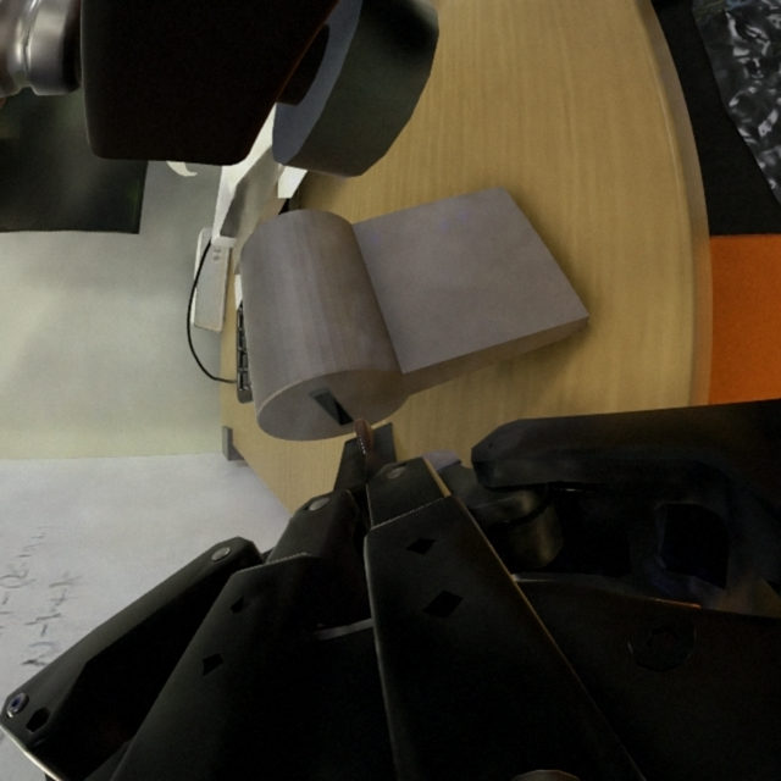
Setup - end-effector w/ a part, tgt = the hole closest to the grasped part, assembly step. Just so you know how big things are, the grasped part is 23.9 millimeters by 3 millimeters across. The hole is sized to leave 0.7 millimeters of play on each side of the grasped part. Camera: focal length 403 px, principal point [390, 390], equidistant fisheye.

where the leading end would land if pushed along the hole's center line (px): [358, 399]

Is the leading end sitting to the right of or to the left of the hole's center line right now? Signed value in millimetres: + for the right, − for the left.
7.1

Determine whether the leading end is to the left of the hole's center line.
no
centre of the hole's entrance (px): [335, 410]

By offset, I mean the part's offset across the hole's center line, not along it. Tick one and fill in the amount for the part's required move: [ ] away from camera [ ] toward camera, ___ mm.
Away from camera, 3.4 mm

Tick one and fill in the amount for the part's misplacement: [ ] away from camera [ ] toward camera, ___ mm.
Toward camera, 3.4 mm
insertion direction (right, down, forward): [-0.27, -0.87, 0.41]
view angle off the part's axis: 69.8°
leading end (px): [367, 429]
